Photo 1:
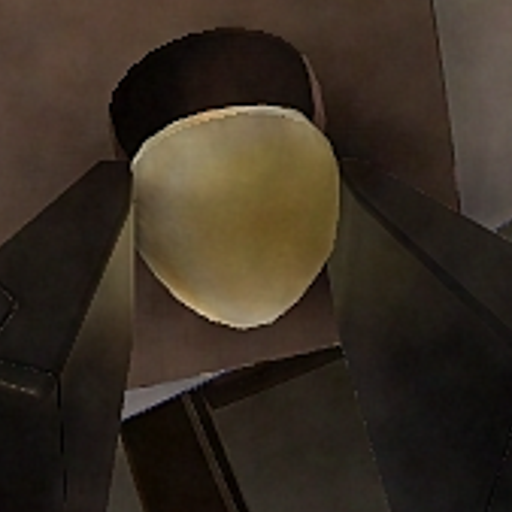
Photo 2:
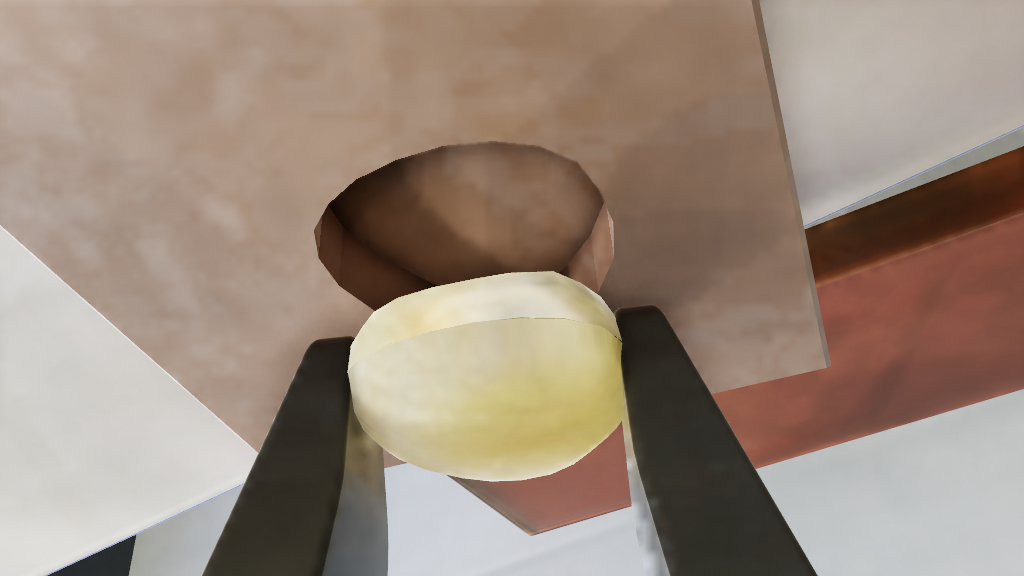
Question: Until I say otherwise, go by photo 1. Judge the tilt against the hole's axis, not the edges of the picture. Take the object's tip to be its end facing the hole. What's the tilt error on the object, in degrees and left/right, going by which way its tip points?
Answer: 3° right
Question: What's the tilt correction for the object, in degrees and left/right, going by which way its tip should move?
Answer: 3° left
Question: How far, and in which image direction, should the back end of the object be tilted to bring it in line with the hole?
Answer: 3° to the right
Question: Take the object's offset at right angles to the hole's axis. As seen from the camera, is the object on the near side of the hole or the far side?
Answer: far
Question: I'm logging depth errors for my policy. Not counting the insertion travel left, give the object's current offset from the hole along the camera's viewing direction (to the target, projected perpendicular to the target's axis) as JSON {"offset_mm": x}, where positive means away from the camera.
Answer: {"offset_mm": 5}
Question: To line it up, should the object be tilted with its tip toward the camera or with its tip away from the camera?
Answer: Tilt it 11° with its tip away from the camera.
